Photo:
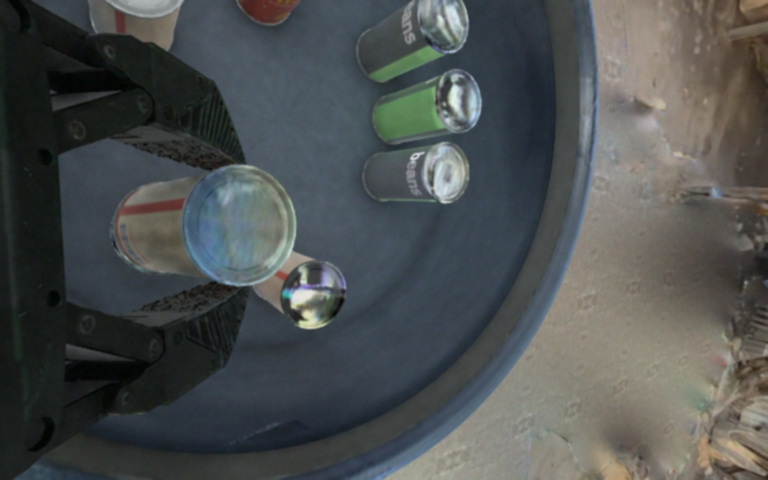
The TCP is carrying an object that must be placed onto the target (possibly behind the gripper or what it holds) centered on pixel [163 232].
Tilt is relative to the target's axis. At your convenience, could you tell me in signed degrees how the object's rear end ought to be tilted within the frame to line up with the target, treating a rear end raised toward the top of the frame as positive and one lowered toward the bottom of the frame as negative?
-3.9°
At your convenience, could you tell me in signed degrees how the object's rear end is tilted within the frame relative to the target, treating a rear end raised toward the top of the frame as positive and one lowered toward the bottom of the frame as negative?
+3.9°
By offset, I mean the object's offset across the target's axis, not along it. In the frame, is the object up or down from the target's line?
It's up from the line in the frame.
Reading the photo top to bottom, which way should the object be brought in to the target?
Toward the bottom
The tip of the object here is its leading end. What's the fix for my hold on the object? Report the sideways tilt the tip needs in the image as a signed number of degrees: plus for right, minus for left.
16.4°
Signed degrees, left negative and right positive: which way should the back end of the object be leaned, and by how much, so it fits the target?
-16.4°
